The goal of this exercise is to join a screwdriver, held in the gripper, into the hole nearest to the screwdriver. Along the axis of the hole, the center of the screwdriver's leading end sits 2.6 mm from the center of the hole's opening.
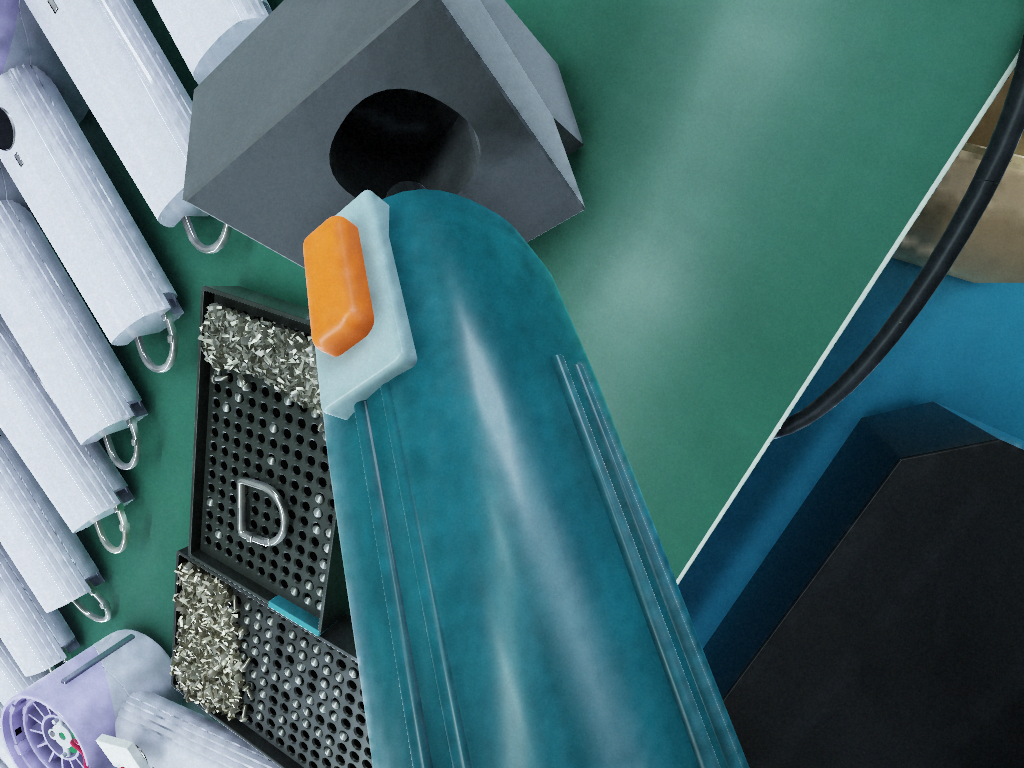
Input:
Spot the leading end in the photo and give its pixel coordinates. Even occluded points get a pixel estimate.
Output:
[407, 199]
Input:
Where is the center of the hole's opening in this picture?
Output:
[406, 160]
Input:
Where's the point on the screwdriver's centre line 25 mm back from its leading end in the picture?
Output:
[431, 287]
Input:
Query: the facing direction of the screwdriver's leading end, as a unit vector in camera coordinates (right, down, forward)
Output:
[-0.27, -0.82, 0.51]
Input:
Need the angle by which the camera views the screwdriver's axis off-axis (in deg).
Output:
38
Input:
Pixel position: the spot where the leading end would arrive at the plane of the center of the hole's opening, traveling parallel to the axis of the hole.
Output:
[406, 189]
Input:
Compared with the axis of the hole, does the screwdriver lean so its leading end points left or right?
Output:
left
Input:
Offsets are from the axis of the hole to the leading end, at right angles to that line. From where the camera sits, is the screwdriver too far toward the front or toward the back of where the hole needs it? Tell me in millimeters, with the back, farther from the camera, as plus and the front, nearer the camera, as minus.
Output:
+7.2 mm
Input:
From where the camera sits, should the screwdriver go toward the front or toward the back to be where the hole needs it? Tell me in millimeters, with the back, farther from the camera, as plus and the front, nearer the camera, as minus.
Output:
-7.2 mm
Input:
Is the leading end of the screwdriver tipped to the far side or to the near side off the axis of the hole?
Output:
far side
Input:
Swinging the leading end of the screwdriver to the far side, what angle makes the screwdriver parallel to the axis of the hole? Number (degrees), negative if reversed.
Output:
-6
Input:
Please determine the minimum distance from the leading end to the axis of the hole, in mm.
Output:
7.3
